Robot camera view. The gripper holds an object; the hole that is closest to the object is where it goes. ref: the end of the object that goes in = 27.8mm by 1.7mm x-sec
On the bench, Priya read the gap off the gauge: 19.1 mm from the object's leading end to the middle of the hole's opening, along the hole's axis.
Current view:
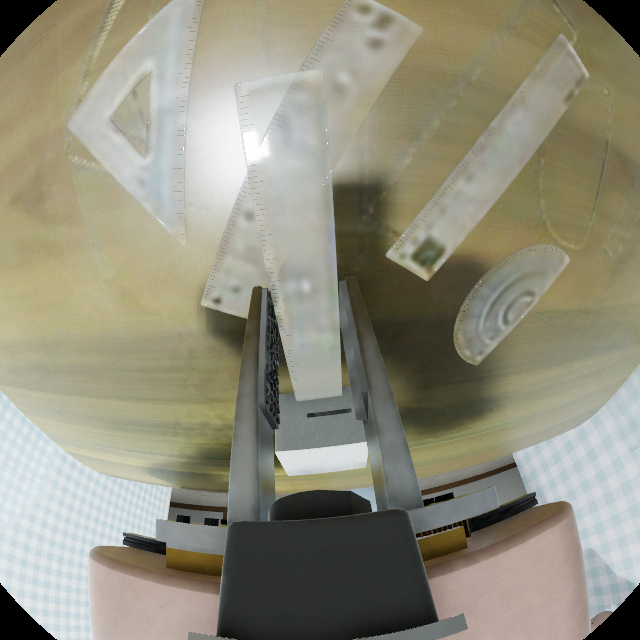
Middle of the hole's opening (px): (329, 413)
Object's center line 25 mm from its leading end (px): (315, 372)
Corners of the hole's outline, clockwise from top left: (306, 413), (351, 408), (352, 412), (307, 417)
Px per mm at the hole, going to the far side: 1.3
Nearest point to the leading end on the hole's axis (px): (327, 397)
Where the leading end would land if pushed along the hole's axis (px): (321, 414)
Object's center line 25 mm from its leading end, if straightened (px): (314, 372)
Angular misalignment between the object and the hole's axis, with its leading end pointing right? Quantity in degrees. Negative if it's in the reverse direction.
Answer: -1
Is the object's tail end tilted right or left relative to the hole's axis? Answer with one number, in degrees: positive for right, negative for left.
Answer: 1
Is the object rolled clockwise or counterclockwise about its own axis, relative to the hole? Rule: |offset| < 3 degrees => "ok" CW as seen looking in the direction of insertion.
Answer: ok
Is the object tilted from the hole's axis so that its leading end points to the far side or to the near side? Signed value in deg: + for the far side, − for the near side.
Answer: 0
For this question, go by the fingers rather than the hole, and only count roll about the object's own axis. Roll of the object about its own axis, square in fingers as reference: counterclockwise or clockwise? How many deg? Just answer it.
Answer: 0 degrees
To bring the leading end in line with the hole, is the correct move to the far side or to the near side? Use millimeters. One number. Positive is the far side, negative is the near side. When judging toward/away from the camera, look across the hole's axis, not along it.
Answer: 0
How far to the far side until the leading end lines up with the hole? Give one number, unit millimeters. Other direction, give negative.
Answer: 0
